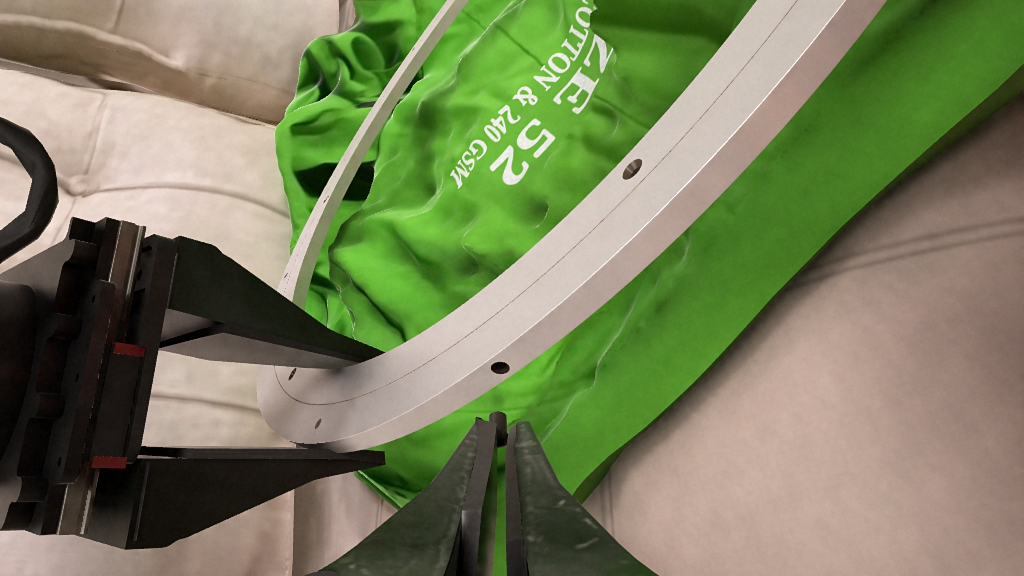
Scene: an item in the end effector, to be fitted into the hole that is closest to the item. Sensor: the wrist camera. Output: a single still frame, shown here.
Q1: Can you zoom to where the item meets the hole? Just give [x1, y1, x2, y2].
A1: [400, 340, 550, 490]
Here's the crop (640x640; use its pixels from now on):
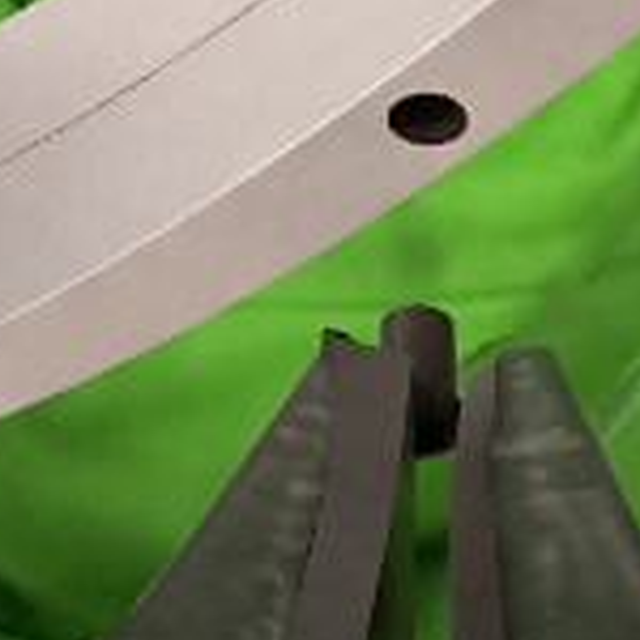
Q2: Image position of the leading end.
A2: [416, 328]
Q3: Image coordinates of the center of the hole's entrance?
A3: [427, 119]
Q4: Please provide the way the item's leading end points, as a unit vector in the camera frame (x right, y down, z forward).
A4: [-0.04, -0.66, 0.75]
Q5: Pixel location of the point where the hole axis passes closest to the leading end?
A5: [421, 252]
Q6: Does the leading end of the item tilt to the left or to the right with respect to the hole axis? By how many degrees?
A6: left, 4°
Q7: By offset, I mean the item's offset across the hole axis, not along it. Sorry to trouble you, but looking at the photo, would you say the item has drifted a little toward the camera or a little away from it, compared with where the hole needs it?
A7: away
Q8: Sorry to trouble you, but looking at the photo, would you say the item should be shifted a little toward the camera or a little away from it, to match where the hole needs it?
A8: toward
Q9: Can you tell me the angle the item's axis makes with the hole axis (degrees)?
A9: 4°
